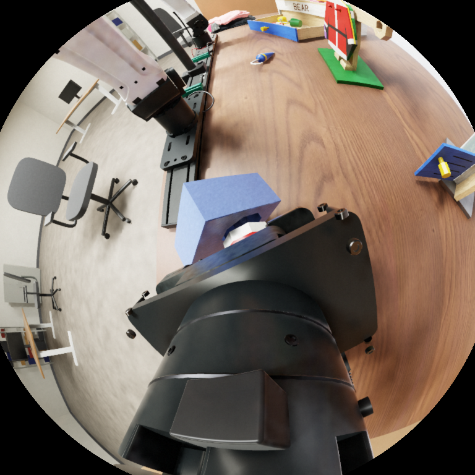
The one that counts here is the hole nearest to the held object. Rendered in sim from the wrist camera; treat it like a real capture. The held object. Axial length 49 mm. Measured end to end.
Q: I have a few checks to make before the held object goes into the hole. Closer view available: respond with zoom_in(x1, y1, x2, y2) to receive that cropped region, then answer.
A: zoom_in(190, 170, 290, 270)
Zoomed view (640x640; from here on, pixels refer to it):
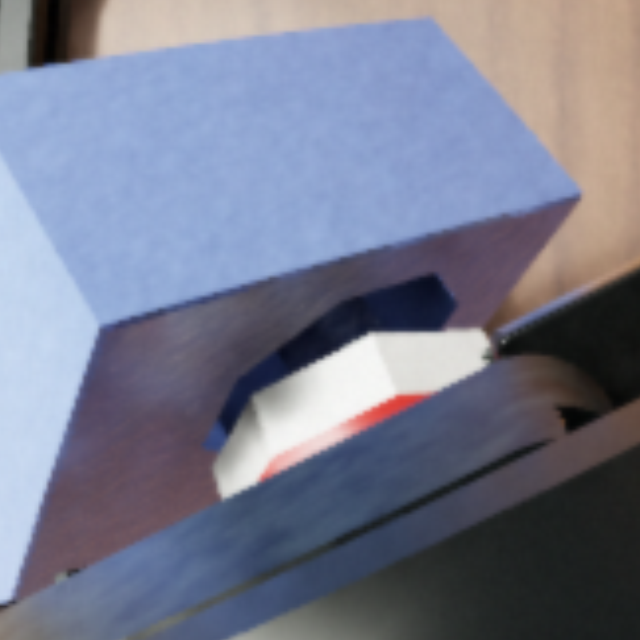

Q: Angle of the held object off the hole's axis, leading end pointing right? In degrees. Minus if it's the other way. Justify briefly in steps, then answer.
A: Leading end at x=364, y=420
10 mm back along its center line: x=390, y=483
If it were straight, that would be at x=405, y=479
The difference has a component of 14.4 px left
At about 7.54 px/mm, that's 14.4 / 7.54 = 1.9 mm
Its rear end leans asin(1.9 / 10) = 11° that way, so its leading end points right
So: 11

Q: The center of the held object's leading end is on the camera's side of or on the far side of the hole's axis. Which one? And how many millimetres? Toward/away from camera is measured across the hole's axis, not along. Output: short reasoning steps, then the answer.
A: Leading end at x=364, y=420, hole at x=334, y=373
Gap along the axis ≈ 11.5 mm
Pushed straight in, it lands at x=320, y=354
Its miss has a component of 23.5 px towards the camera
Scale that way ≈ 2.41 px/mm
Offset = 23.5 / 2.41 = 9.8 mm
So: Camera's side, 9.8 mm

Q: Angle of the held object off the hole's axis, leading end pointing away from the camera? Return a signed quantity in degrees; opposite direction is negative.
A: 10

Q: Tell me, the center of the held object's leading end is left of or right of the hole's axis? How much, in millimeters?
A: Left, 0.2 mm
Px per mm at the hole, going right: 6.8
